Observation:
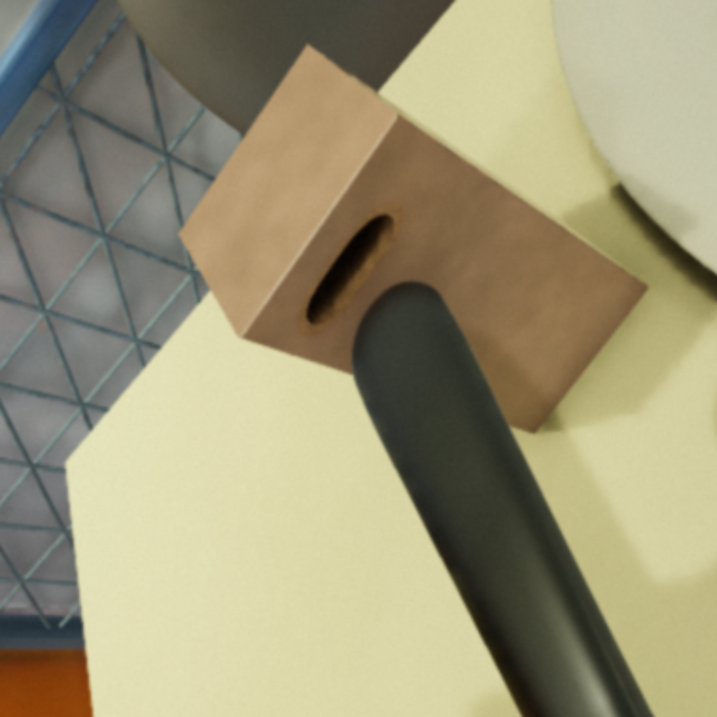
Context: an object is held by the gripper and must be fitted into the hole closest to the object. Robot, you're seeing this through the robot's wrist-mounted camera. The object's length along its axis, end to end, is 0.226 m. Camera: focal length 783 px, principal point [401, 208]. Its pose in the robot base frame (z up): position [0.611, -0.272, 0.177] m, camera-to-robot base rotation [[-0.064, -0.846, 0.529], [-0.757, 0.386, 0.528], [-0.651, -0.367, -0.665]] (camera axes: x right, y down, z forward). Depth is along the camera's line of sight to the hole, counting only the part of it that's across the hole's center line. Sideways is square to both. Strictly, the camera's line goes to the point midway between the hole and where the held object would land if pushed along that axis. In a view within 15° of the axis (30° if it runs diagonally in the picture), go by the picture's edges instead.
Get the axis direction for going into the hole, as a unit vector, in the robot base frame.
[0.81, 0.58, 0.00]

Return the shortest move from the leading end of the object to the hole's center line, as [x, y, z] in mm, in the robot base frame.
[-0.4, 0.6, -1.7]

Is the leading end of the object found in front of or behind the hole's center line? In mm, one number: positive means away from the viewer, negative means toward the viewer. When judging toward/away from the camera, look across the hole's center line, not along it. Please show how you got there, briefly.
Leading end at [376, 300], hole at [350, 270]
Gap along the axis ≈ 11.8 mm
Pushed straight in, it lands at [346, 264]
Its miss has a component of 7.4 px toward the viewer
Scale that way ≈ 4.06 px/mm
Offset = 7.4 / 4.06 = 1.8 mm
Final answer: -1.8

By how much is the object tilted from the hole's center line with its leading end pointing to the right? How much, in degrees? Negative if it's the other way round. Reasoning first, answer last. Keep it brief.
Leading end at [376, 300]
50 mm back along its center line: [512, 562]
If it were straight, that would be at [570, 528]
The difference has a component of 65.7 px to the left
At about 8.43 px/mm, that's 65.7 / 8.43 = 7.8 mm
Its rear end leans asin(7.8 / 50) = 9° that way, so its leading end points to the right
Final answer: 9
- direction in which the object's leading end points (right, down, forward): [-0.35, -0.53, 0.77]
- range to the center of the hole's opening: 14.2 cm
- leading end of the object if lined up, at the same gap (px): [381, 306]
